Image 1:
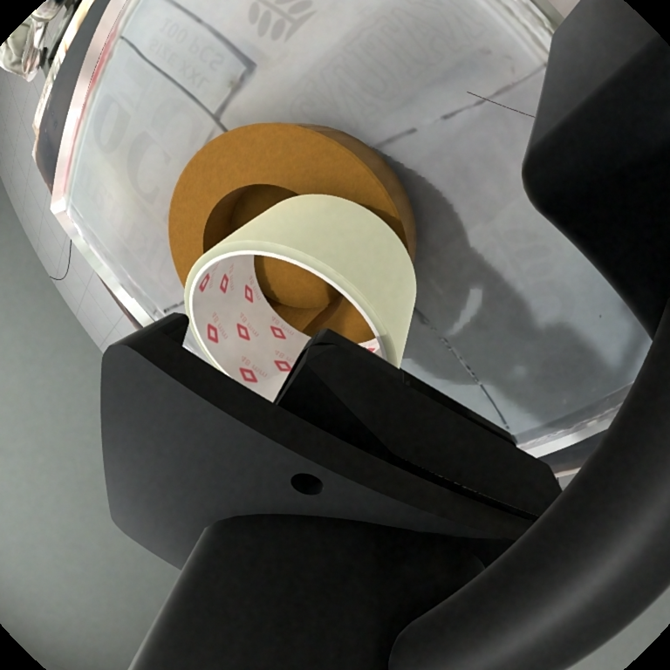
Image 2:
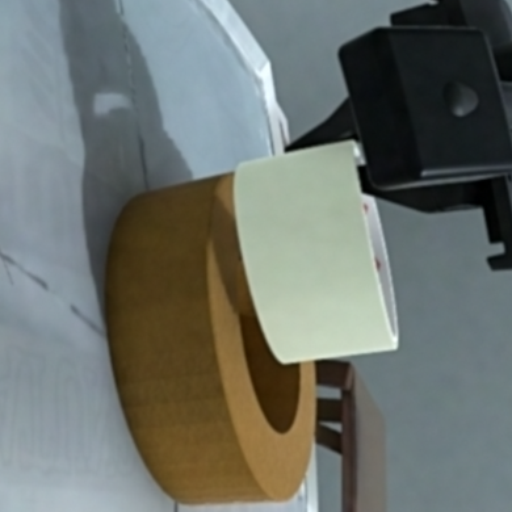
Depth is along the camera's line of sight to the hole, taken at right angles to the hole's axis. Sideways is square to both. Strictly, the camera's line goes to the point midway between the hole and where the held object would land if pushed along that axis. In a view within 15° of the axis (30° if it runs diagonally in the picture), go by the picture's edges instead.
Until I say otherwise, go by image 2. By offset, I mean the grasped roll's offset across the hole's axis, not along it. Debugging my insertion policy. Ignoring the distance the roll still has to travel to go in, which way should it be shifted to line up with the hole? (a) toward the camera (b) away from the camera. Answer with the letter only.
b

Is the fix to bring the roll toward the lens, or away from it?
Away from the lens, 15.5 mm.

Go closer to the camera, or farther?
Farther.

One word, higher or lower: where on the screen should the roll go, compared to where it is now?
lower

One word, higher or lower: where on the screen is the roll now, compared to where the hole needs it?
higher

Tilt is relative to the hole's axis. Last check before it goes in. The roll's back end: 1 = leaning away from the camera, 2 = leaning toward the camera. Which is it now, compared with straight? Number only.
1

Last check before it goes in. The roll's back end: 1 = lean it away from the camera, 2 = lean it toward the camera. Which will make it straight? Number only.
2

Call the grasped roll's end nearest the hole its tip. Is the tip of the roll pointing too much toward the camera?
Yes
